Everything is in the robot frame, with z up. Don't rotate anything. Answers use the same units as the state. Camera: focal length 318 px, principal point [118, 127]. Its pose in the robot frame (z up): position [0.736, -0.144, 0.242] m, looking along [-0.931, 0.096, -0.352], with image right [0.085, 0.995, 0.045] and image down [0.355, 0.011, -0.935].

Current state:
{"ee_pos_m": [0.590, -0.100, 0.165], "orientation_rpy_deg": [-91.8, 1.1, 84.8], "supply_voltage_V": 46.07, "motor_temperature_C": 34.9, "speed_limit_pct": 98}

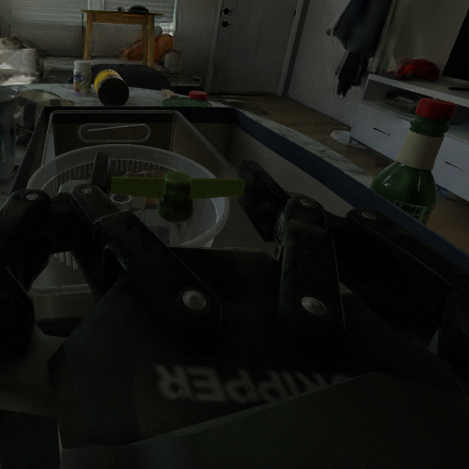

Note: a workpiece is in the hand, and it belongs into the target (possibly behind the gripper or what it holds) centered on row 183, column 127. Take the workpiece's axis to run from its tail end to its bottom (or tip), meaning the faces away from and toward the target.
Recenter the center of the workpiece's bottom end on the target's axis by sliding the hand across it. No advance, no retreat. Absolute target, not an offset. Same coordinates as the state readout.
[0.559, -0.120, 0.165]
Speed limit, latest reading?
98%
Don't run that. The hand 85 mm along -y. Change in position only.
[0.000, -0.085, 0.000]
